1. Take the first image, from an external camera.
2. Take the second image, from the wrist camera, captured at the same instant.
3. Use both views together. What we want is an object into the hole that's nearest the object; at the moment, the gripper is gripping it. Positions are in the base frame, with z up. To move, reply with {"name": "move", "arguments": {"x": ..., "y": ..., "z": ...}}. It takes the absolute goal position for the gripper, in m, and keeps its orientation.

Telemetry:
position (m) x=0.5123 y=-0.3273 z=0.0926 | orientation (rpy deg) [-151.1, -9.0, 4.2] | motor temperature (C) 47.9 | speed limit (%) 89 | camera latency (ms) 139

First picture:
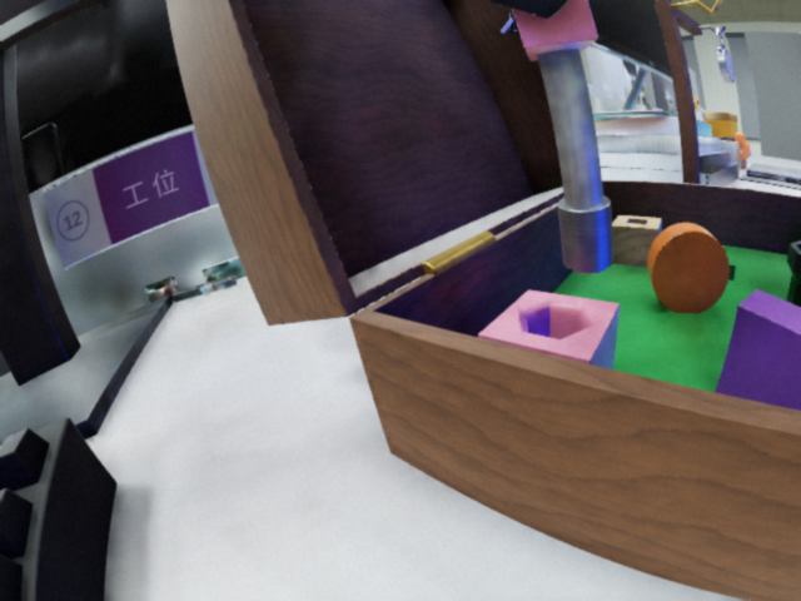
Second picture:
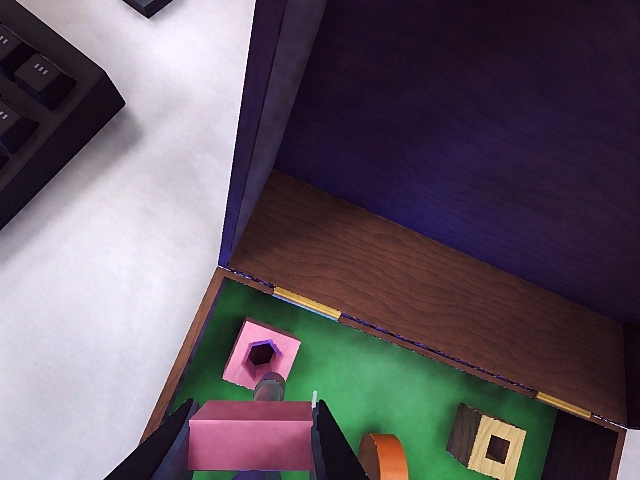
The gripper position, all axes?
x=0.5123 y=-0.3273 z=0.0926
